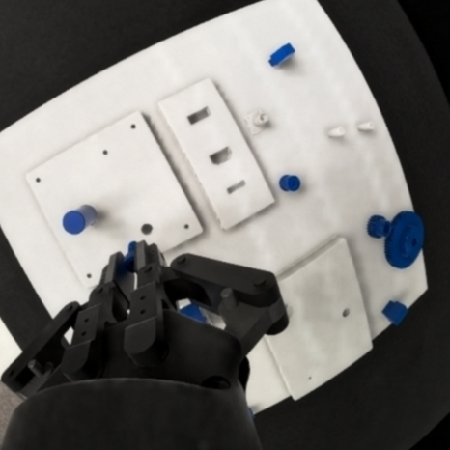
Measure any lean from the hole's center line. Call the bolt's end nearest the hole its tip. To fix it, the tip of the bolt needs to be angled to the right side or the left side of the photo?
It needs to be angled to the right side.

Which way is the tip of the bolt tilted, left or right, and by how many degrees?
Left, 3 degrees

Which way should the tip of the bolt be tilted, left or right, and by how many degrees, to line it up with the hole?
Right, 3 degrees

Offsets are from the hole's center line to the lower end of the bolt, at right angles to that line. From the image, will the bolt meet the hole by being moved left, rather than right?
No

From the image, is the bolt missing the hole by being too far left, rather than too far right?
Yes

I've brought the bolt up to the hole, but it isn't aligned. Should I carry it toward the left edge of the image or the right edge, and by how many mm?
The right edge, 9 mm

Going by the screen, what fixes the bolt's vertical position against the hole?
Bring it higher

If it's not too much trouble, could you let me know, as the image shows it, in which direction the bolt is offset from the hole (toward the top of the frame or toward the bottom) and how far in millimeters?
Toward the bottom of the frame, 8 mm

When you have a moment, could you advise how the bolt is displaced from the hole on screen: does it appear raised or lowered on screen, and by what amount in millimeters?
Lowered, 8 mm

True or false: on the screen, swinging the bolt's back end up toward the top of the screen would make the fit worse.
False

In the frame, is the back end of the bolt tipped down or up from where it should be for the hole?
down
